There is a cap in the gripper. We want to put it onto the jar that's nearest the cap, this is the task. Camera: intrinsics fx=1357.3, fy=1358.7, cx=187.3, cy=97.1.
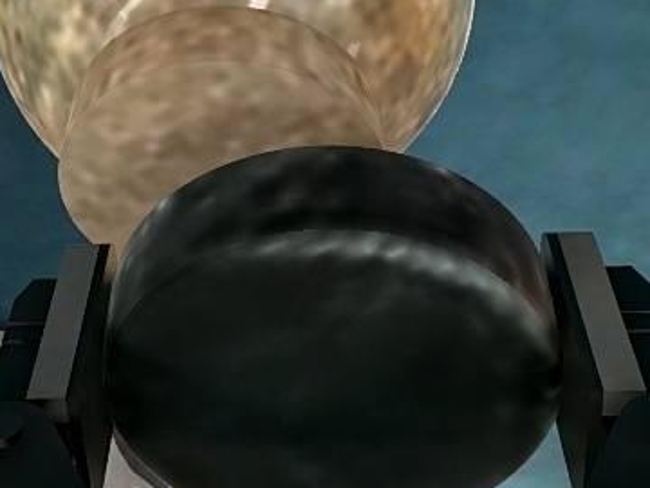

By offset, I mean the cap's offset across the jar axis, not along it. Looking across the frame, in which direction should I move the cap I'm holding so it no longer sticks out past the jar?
To the left.
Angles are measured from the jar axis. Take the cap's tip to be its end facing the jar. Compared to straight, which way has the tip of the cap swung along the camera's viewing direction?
Away from the camera
